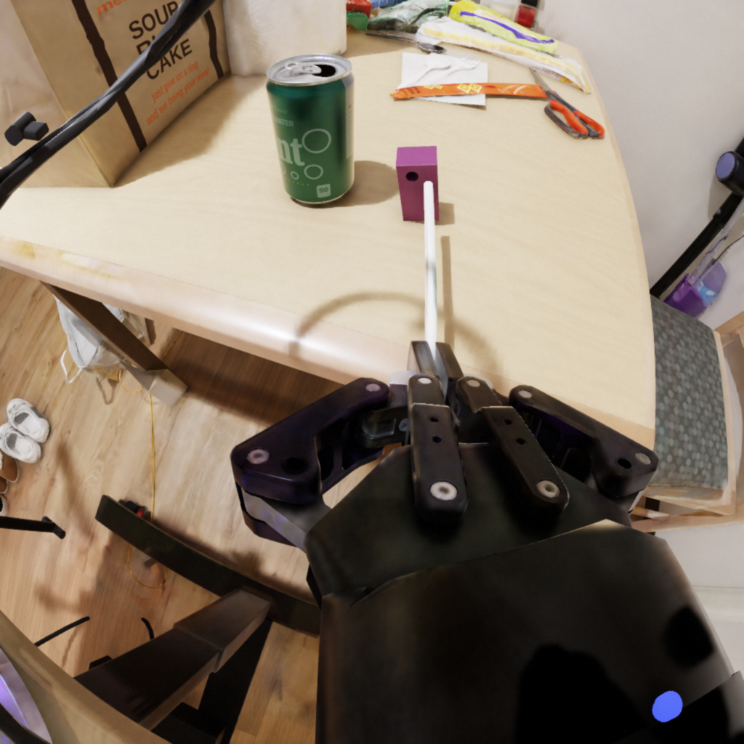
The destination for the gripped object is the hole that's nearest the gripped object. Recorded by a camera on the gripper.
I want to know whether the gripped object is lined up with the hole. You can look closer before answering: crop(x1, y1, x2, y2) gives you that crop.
crop(360, 150, 460, 250)
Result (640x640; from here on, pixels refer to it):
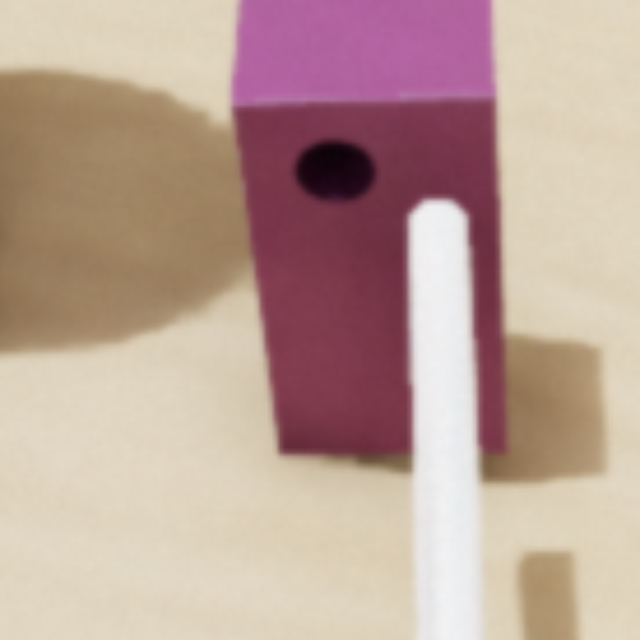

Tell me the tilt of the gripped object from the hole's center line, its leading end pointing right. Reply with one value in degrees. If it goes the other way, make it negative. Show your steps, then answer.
Leading end at (438, 222)
50 mm back along its center line: (451, 585)
If it were straight, that would be at (437, 586)
The difference has a component of 13.2 px right
At about 11.75 px/mm, that's 13.2 / 11.75 = 1.1 mm
Its back end leans asin(1.1 / 50) = 1° that way, so its leading end points left
Final answer: -1

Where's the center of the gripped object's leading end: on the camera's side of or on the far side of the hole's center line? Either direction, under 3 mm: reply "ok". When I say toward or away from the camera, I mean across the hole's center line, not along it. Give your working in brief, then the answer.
Leading end at (438, 222), hole at (335, 171)
Gap along the axis ≈ 13.1 mm
Pushed straight in, it lands at (437, 145)
Its miss has a component of 30.2 px towards the camera
Scale that way ≈ 7.45 px/mm
Offset = 30.2 / 7.45 = 4.1 mm
Final answer: Camera's side
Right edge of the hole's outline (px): (375, 173)
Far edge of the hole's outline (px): (335, 202)
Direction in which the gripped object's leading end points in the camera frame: [0.07, -0.92, 0.38]
